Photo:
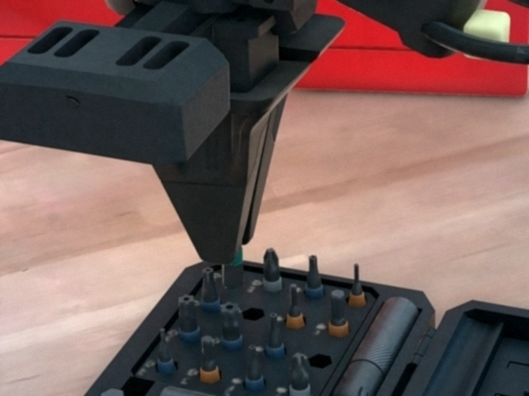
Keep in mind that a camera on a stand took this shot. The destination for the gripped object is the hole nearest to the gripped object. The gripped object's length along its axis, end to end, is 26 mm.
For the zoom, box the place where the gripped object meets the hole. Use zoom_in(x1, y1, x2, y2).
zoom_in(190, 240, 290, 340)
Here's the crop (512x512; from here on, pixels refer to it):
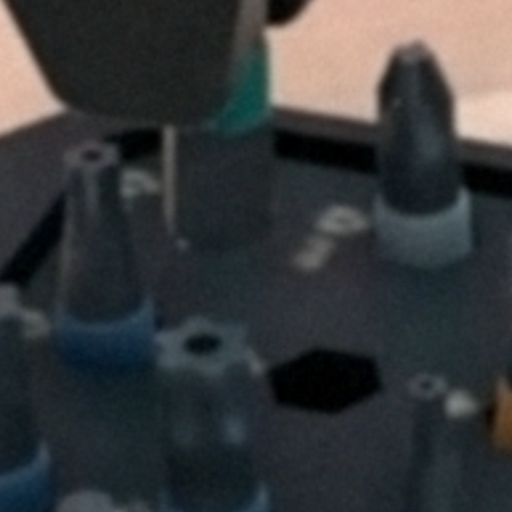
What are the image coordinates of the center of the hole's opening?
(325, 381)
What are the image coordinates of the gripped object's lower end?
(218, 230)
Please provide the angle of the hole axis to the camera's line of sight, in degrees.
56°
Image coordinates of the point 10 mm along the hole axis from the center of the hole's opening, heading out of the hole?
(317, 252)
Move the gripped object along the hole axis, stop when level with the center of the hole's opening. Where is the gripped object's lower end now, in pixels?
(230, 404)
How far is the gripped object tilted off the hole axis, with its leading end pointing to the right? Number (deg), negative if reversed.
-4
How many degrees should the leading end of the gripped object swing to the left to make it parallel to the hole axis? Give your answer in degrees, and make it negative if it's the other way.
-4
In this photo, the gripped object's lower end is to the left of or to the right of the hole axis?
Left
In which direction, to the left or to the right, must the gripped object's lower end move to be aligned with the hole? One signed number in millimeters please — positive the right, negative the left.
6
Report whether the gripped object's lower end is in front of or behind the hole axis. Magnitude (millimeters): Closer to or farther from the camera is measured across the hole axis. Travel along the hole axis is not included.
In front, 2 mm
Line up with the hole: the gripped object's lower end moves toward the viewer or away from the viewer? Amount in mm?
Away, 2 mm
